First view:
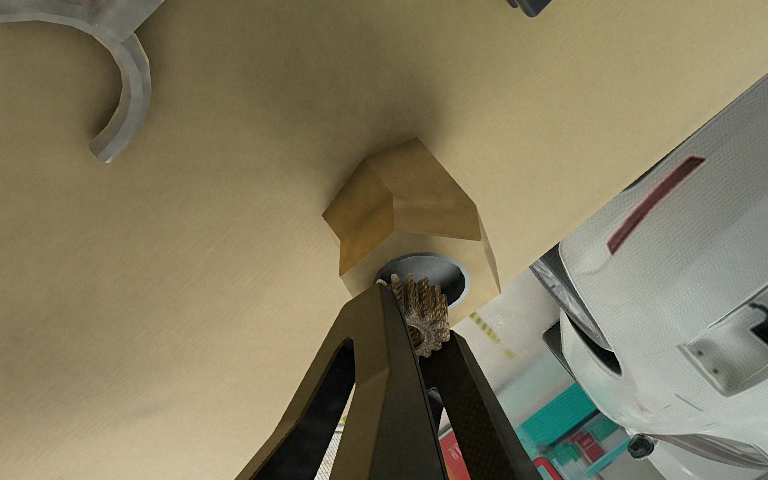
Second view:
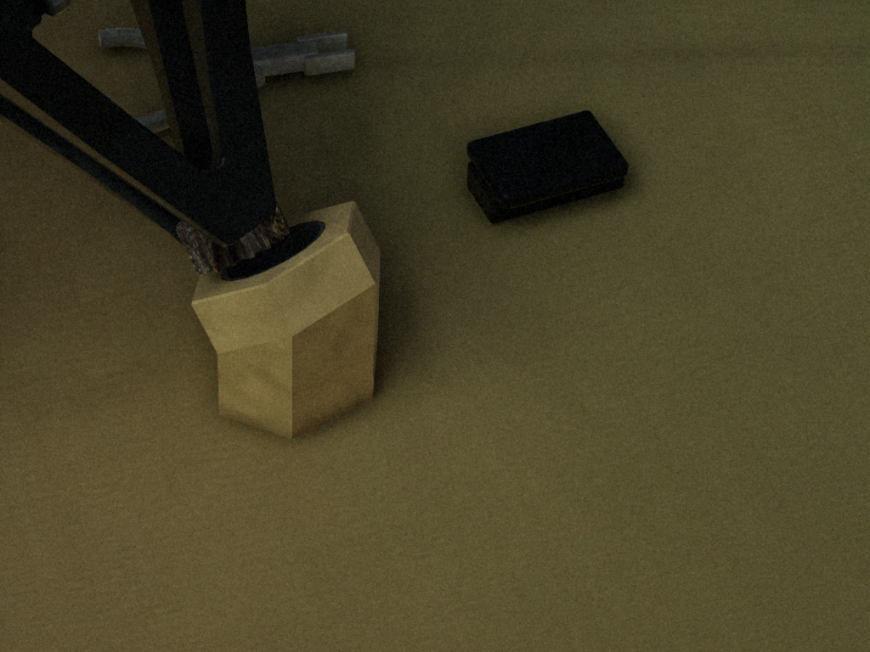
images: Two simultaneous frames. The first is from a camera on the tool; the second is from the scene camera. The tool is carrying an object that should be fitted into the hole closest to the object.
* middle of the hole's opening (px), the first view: (421, 285)
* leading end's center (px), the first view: (404, 303)
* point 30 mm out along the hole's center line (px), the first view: (428, 391)
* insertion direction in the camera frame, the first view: [-0.01, -0.71, 0.71]
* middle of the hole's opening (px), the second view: (273, 250)
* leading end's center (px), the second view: (243, 251)
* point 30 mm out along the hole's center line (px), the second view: (206, 122)
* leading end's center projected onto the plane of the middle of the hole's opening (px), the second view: (249, 263)
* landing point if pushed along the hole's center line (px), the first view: (404, 295)
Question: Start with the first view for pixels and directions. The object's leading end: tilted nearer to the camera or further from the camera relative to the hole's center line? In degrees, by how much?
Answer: further, 5°
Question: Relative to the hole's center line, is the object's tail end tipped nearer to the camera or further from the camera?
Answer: nearer
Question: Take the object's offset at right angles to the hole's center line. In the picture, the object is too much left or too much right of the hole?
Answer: Too much left
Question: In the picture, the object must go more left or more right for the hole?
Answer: More right
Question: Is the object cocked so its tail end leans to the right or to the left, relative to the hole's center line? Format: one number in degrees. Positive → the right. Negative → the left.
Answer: -1
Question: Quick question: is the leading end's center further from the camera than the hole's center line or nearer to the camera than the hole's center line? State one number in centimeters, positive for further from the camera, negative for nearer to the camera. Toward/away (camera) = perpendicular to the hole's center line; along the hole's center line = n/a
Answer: 0.33
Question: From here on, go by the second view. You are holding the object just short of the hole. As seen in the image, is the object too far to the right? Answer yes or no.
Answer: No
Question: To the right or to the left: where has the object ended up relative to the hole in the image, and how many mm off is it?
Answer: To the left, 5.4 mm
